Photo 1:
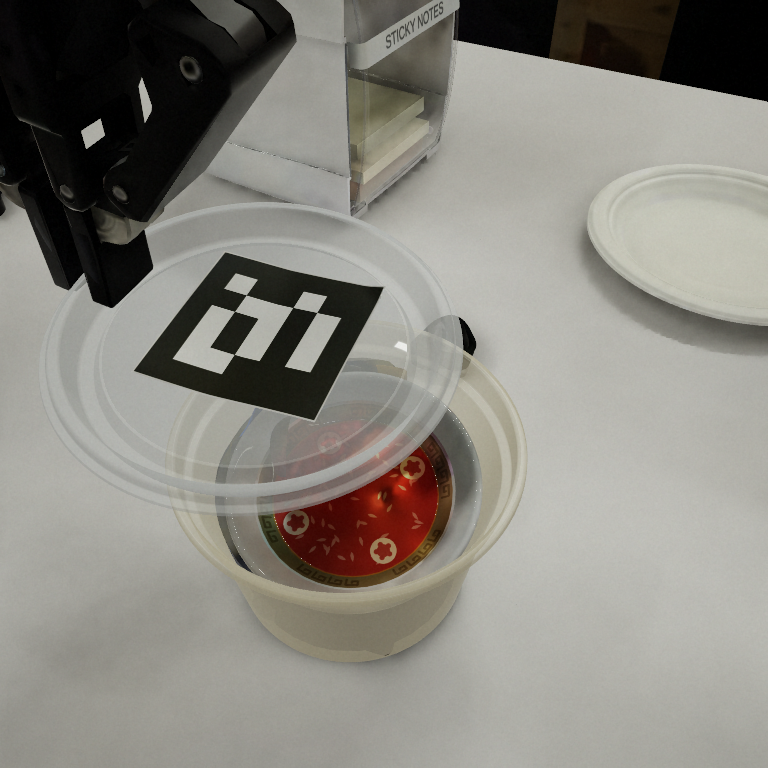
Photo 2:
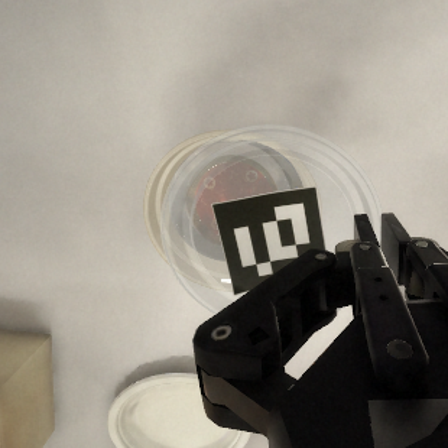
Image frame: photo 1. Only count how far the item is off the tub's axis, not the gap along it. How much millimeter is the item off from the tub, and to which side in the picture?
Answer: 24.3 mm to the left
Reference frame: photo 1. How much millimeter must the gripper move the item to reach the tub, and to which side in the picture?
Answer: 24.3 mm to the right
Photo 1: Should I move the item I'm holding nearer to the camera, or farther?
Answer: I should move it nearer.
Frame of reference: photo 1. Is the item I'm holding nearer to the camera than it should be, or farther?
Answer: It's farther than it should be.
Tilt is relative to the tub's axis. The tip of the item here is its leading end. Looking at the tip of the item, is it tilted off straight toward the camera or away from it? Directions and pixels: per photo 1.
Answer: Away
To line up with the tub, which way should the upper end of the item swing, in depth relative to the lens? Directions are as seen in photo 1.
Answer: Away from the lens
